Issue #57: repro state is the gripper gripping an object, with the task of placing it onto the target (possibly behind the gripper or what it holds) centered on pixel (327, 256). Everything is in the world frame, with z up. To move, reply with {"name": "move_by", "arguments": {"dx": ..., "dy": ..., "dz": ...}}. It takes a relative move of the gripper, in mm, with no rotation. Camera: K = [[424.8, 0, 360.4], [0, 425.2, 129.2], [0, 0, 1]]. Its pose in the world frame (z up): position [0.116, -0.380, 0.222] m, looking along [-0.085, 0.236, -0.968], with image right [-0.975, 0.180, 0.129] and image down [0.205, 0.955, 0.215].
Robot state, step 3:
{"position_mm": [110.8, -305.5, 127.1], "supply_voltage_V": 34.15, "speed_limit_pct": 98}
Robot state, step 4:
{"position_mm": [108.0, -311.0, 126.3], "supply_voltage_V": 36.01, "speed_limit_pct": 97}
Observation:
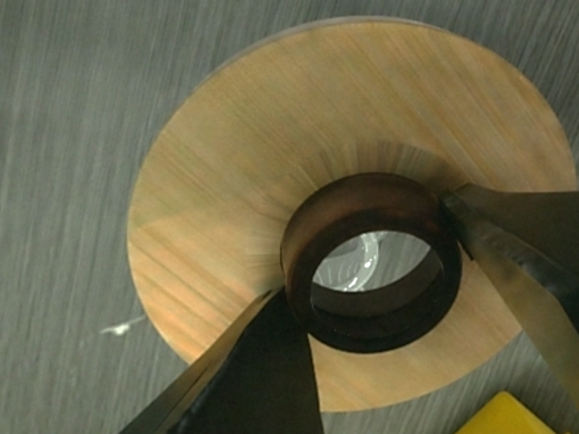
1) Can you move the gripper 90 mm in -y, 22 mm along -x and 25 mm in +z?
{"name": "move_by", "arguments": {"dx": -22.0, "dy": -90.0, "dz": 25.0}}
